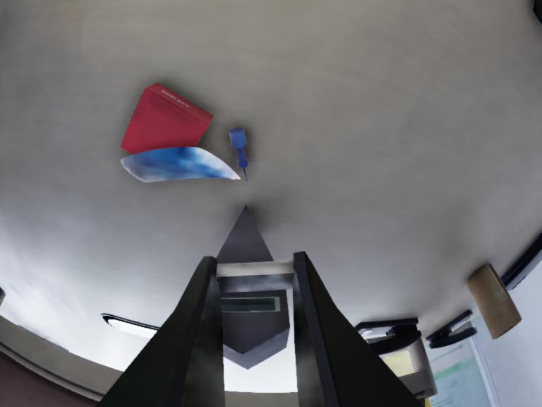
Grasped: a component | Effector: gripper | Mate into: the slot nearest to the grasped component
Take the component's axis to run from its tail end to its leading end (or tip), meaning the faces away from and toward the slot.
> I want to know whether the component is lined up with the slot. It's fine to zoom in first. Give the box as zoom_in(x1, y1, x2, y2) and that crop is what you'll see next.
zoom_in(160, 230, 330, 400)
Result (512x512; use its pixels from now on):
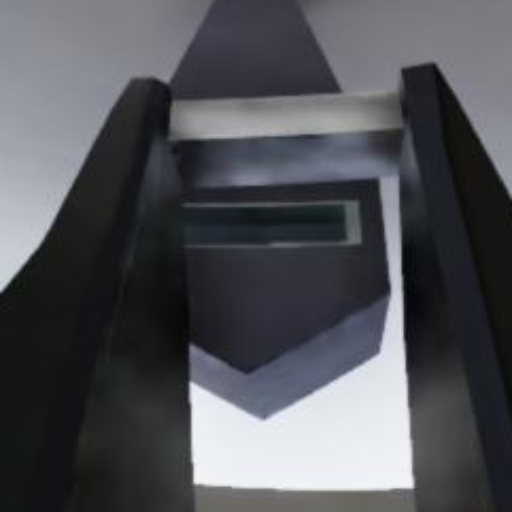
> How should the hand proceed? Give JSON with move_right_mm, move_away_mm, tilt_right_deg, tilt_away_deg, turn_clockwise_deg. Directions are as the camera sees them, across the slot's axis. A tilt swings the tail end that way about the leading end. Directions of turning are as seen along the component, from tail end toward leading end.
{"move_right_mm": -7.8, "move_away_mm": 3.2, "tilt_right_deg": 0, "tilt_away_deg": 0, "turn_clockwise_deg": 2}
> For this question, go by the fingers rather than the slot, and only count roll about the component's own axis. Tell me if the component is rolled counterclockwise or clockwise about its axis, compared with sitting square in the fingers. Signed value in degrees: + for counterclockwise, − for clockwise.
3
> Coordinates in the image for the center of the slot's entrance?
(248, 225)
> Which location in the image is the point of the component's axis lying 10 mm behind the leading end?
(292, 121)
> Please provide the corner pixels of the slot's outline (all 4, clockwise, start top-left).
(153, 205), (344, 203), (347, 241), (149, 243)
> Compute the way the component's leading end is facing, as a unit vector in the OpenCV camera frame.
[-0.01, 0.79, 0.62]
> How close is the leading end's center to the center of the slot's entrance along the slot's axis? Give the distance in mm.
21 mm
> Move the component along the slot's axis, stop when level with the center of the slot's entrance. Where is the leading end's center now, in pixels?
(299, 237)
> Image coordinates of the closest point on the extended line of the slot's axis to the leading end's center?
(235, 151)
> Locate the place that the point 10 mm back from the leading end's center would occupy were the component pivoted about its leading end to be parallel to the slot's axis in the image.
(292, 120)
